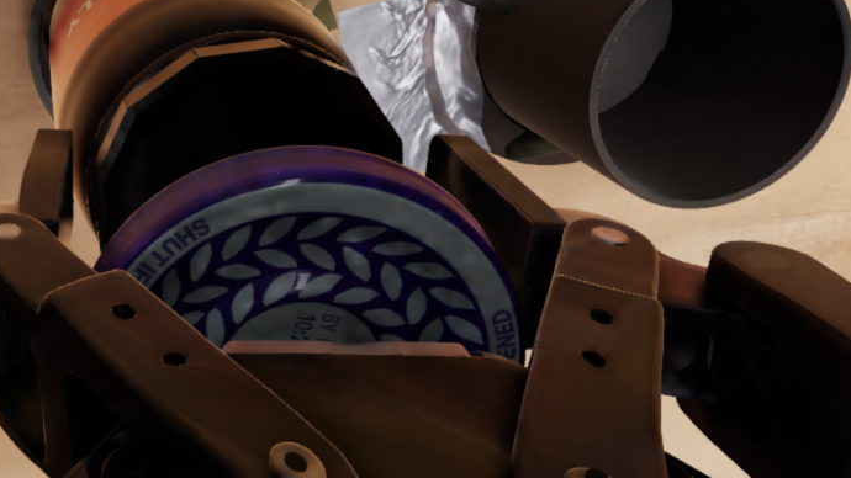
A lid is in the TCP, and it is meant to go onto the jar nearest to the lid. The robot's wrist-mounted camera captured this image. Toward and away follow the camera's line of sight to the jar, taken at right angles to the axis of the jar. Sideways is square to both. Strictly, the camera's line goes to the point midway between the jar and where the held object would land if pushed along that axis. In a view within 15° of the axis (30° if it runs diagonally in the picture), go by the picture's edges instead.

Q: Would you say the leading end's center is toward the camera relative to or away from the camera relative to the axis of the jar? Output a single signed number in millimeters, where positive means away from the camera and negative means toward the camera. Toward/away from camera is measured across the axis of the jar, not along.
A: +8
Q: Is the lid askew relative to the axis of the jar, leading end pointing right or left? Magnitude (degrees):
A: right, 5.8°
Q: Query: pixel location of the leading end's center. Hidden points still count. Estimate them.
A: (290, 341)
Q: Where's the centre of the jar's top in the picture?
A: (253, 201)
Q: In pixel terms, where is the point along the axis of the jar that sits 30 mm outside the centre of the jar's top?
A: (306, 289)
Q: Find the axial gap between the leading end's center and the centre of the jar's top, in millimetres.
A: 29 mm
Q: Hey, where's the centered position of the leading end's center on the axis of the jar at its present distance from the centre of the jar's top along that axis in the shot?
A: (303, 284)
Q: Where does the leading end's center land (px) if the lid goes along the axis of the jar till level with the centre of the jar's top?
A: (244, 249)
